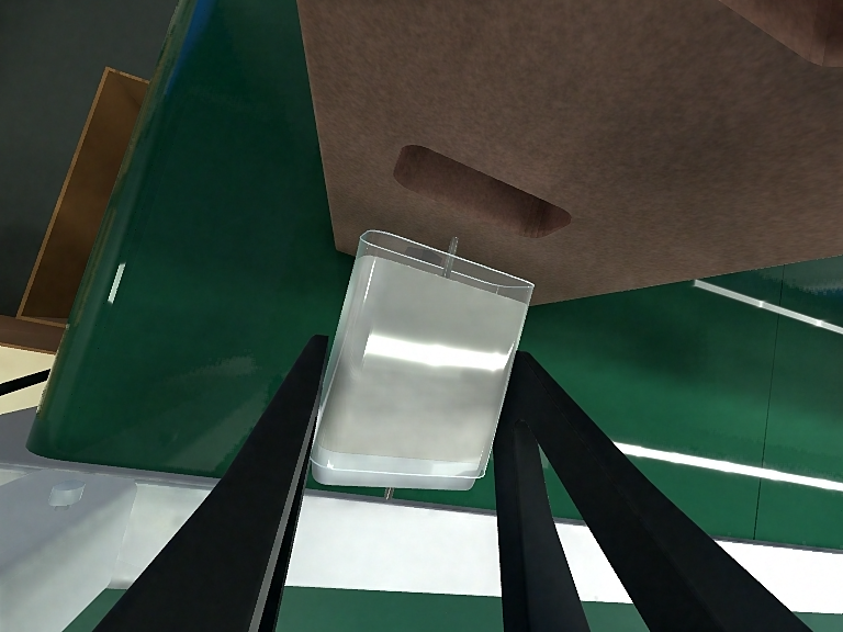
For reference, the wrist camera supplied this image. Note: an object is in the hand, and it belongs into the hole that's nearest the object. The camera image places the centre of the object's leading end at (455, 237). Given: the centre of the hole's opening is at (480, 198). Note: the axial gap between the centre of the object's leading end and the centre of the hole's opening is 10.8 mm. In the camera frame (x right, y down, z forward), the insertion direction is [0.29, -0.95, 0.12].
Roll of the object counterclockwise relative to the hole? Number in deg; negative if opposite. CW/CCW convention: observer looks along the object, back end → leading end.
-9
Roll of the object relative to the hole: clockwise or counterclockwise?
Clockwise
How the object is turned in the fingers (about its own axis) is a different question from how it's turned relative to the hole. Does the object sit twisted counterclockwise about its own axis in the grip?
No
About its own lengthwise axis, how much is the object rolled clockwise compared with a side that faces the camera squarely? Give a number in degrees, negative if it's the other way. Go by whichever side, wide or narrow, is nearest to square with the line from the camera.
23
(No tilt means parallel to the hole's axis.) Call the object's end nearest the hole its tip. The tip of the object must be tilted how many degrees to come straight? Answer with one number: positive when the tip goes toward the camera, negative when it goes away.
-7°
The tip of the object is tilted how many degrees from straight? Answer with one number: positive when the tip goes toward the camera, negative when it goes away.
+7°
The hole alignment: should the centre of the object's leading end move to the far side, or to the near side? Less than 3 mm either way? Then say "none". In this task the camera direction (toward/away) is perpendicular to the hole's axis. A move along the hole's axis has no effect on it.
none
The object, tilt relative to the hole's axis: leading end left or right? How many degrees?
2° left
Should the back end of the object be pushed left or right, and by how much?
Left, 2°
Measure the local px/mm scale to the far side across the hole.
2.2
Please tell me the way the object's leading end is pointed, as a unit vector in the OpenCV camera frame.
[0.25, -0.97, 0.00]
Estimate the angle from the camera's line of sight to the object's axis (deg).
75
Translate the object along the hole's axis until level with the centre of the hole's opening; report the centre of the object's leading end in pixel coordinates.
(468, 196)
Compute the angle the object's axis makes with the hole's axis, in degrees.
8
